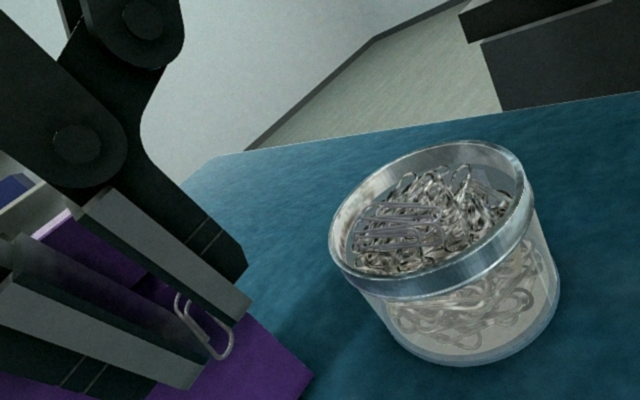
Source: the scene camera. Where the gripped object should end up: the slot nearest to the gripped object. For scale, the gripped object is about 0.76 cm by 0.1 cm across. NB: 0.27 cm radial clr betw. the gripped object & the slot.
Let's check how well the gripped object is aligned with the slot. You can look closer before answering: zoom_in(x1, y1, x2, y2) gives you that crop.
zoom_in(50, 200, 250, 400)
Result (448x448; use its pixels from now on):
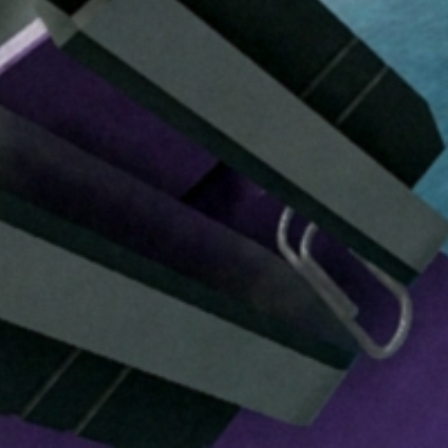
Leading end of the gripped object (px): (287, 209)
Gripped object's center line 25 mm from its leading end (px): (385, 312)
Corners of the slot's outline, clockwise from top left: (156, 220), (251, 131), (291, 166), (201, 254)
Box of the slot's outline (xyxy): [156, 131, 291, 254]
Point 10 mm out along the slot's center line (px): (243, 217)
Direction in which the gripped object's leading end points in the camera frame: [-0.68, -0.19, 0.71]
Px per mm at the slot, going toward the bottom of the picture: 8.5
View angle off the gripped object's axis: 33°

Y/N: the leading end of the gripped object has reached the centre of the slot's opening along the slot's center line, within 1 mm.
Yes
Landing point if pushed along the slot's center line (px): (285, 207)

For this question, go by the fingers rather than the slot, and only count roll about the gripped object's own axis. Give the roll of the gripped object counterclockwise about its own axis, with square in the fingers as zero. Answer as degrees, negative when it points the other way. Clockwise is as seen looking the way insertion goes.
15

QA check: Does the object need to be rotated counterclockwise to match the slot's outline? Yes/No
No

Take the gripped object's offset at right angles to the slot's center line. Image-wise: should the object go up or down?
Up

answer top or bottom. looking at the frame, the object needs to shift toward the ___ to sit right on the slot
top

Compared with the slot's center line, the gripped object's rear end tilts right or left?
Right

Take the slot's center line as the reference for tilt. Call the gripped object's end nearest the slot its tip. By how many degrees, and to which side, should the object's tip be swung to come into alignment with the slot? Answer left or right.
7 degrees, right

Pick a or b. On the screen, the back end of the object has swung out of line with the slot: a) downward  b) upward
a

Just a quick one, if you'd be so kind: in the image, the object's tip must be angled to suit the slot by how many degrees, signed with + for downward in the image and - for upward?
+8°
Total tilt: 11°
